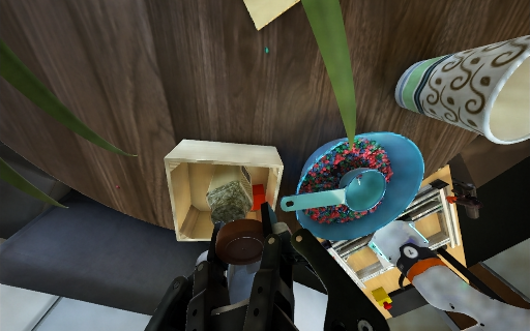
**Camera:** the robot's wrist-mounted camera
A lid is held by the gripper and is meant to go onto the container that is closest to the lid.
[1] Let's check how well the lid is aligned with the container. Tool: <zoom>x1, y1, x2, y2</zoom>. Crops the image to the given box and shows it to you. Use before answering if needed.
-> <zoom>190, 170, 300, 280</zoom>
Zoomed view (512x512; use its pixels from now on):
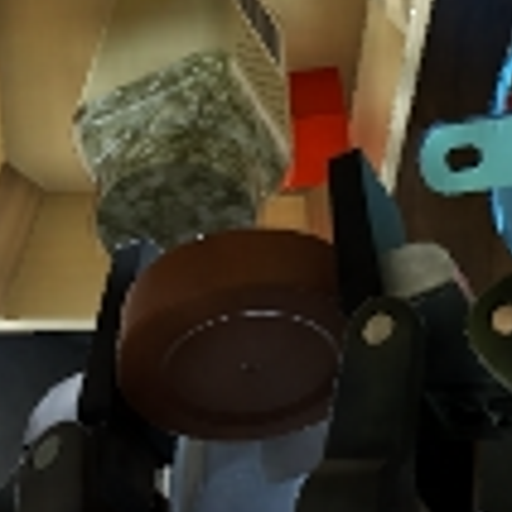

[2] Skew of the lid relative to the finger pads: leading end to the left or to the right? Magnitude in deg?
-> 2° left

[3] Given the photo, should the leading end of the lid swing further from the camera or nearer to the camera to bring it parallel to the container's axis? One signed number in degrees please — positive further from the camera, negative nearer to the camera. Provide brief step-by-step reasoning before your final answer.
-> If it were straight, the lid would be seen about 50° from end-on
It's seen about 54° from end-on
Its rear end leans 54 - 50 = 4° further from the camera, so its leading end points nearer to the camera
Answer: 4

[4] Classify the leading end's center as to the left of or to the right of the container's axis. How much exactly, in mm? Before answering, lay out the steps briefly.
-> Leading end at (250, 311), container at (177, 228)
Gap along the axis ≈ 27.9 mm
Pushed straight on, it lands at (250, 202)
Its miss has a component of 72.2 px to the right
Scale that way ≈ 4.76 px/mm
Offset = 72.2 / 4.76 = 15.2 mm
Answer: 15.2 mm right

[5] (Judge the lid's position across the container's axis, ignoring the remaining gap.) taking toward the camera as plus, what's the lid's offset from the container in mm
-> +7.7 mm

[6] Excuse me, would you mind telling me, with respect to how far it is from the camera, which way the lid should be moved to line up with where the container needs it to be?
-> Farther from the camera

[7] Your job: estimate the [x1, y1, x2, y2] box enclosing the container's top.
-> [89, 161, 261, 288]

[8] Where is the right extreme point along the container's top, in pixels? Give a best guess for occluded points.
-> (264, 229)

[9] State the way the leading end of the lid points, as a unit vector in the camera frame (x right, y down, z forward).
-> [-0.12, -0.51, 0.85]

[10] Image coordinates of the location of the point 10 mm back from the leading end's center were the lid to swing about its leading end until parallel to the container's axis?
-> (249, 360)
